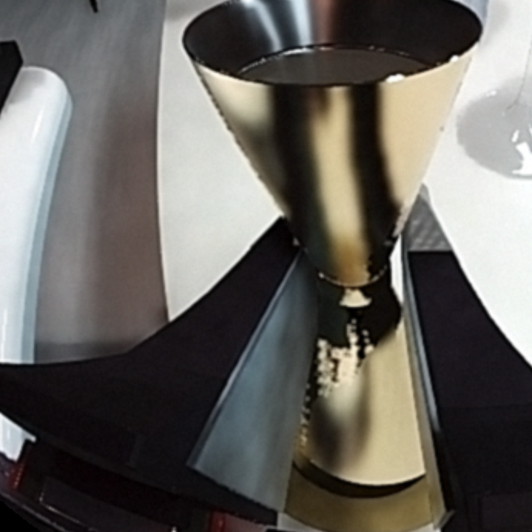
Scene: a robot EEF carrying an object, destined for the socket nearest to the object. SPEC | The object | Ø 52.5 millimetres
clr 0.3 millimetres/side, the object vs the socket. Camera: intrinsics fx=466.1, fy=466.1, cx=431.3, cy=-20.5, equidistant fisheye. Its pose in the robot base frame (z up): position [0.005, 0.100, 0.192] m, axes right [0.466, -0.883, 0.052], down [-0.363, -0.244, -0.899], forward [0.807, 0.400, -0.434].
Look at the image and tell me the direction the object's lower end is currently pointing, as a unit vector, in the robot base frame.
[-0.17, -0.13, -0.98]

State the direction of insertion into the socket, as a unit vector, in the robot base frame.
[0.00, 0.00, -1.00]

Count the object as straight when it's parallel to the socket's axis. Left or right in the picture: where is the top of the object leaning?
Left

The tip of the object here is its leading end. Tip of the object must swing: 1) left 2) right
1

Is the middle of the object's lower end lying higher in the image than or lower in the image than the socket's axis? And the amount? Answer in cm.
higher, 0.37 cm

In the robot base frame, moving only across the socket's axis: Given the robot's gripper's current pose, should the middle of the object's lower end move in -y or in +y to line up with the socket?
+y

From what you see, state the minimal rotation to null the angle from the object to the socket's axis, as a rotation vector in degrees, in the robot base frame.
[7, -10, 0]

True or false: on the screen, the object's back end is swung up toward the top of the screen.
True

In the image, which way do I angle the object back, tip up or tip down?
Tip up

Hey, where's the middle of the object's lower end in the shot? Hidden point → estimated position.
[375, 409]

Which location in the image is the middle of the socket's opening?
[360, 426]

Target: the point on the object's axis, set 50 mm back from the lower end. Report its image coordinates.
[361, 325]

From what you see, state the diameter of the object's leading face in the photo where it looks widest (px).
178 px

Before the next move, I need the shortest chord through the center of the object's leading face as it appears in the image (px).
141 px

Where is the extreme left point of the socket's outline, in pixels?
[278, 415]

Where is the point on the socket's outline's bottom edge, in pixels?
[355, 498]

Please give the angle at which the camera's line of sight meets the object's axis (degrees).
24°

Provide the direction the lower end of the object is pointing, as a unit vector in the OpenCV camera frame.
[-0.02, 0.97, 0.23]

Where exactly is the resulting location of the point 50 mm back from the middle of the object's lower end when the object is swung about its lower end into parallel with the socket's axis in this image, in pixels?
[364, 367]

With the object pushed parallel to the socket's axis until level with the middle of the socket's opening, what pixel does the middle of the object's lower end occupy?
[377, 417]
